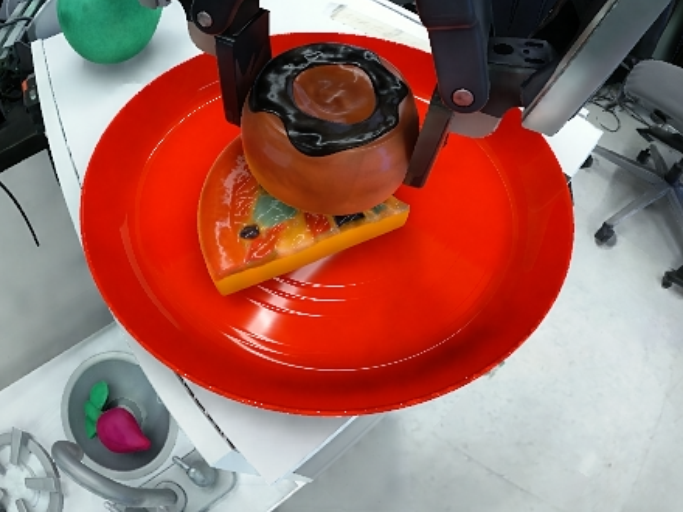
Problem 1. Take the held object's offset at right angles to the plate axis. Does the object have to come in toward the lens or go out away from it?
out
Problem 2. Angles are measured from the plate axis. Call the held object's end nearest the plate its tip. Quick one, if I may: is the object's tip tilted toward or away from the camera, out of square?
Away
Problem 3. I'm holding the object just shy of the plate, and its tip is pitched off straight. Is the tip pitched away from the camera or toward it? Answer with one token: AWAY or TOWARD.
AWAY
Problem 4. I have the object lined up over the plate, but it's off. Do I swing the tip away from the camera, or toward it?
Toward the camera.
